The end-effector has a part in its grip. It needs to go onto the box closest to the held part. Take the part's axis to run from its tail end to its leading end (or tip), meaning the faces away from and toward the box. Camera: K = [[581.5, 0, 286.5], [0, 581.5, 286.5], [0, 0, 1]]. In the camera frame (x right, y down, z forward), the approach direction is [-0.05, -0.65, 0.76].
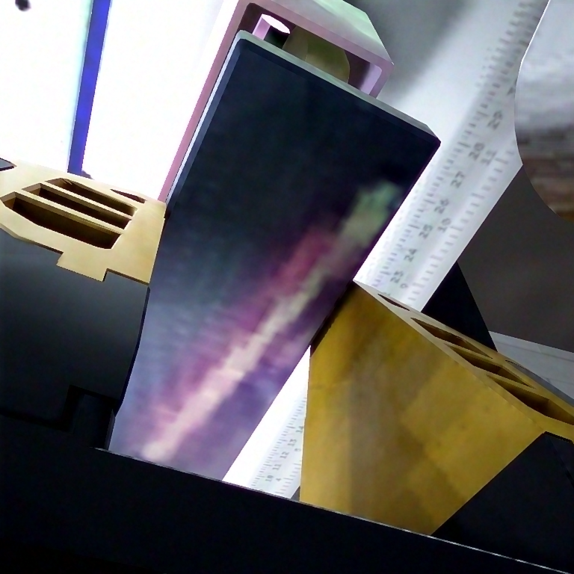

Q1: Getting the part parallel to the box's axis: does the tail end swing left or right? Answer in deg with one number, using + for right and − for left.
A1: 0
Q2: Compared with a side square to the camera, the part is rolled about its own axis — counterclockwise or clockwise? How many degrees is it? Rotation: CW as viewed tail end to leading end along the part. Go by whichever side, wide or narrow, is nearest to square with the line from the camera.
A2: clockwise, 22°
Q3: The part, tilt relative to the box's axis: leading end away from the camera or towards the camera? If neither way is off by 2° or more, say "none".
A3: away
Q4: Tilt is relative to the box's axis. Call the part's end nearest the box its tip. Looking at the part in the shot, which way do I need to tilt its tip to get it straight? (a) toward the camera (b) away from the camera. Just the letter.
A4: a
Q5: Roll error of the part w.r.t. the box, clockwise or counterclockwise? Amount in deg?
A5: clockwise, 1°
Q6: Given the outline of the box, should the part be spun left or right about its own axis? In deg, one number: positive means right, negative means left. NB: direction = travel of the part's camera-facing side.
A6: -1
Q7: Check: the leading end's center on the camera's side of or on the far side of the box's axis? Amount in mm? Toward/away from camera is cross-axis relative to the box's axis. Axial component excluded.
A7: far side, 3 mm
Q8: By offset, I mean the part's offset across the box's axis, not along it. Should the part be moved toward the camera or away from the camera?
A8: toward the camera
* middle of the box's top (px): (228, 217)
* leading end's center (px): (223, 302)
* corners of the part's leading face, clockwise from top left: (239, 27), (431, 127), (213, 472), (67, 433)
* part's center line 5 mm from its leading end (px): (222, 317)
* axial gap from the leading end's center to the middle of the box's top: 27 mm
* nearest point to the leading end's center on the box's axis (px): (225, 292)
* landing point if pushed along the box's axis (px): (226, 227)
